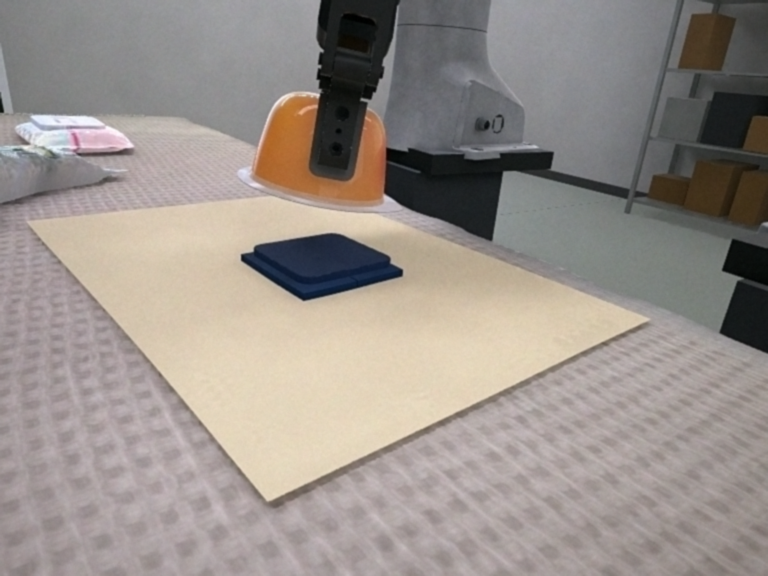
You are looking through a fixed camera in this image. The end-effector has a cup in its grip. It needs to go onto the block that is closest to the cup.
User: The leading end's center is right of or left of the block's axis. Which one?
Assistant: left
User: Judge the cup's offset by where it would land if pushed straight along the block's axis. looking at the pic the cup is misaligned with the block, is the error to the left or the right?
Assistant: to the left
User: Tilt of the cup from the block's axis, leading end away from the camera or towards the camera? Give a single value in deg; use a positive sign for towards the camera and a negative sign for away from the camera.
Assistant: 0.6
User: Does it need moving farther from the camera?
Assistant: No.
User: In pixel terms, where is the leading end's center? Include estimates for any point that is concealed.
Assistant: (321, 189)
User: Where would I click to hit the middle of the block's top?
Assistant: (322, 252)
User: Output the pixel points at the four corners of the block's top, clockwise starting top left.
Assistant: (247, 245), (335, 231), (397, 258), (304, 278)
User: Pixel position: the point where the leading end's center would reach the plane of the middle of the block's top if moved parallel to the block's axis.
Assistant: (320, 246)
